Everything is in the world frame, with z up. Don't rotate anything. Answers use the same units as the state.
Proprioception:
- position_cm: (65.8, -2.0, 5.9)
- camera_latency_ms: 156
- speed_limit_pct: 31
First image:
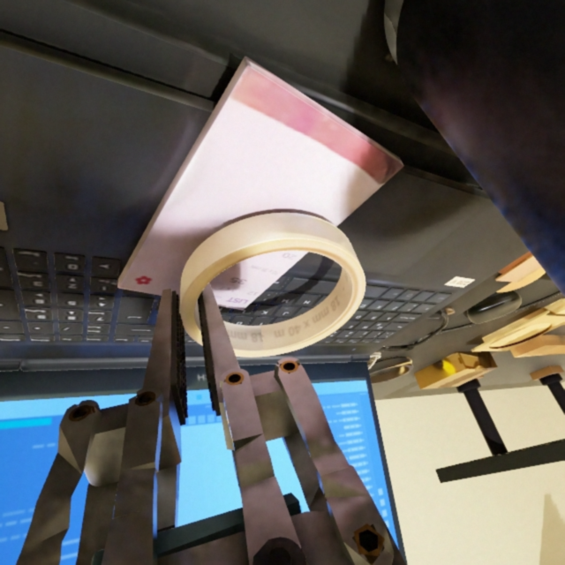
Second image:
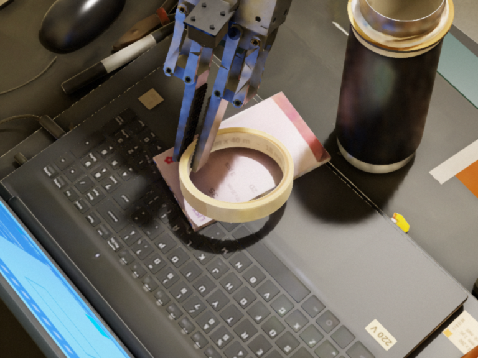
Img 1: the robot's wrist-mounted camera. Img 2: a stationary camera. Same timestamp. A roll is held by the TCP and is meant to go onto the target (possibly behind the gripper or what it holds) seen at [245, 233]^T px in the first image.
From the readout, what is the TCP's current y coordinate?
-2.0 cm

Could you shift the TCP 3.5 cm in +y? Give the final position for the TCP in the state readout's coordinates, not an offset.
(65.8, 1.5, 5.9)

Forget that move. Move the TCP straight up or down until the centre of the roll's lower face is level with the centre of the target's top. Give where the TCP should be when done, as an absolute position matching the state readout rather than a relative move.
(65.8, -2.0, 4.6)
